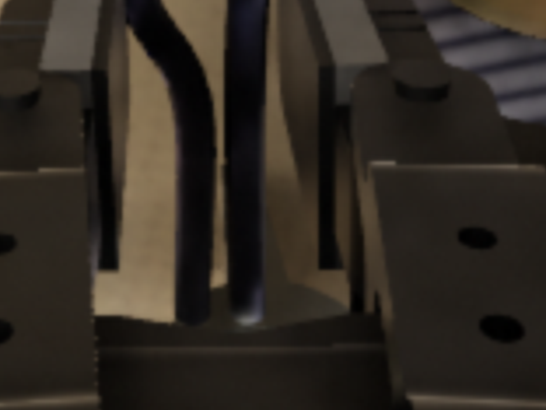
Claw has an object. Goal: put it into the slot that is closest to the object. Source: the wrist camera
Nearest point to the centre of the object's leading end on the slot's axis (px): [269, 332]

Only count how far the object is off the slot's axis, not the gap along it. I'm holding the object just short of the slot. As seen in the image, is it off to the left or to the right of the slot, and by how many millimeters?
To the left, 6.5 mm

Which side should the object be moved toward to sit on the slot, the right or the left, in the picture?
right
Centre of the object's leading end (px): [219, 322]
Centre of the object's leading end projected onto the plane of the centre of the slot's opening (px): [219, 333]
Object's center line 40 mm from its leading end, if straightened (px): [216, 47]
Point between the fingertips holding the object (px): [203, 39]
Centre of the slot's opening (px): [269, 342]
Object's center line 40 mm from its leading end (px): [225, 45]
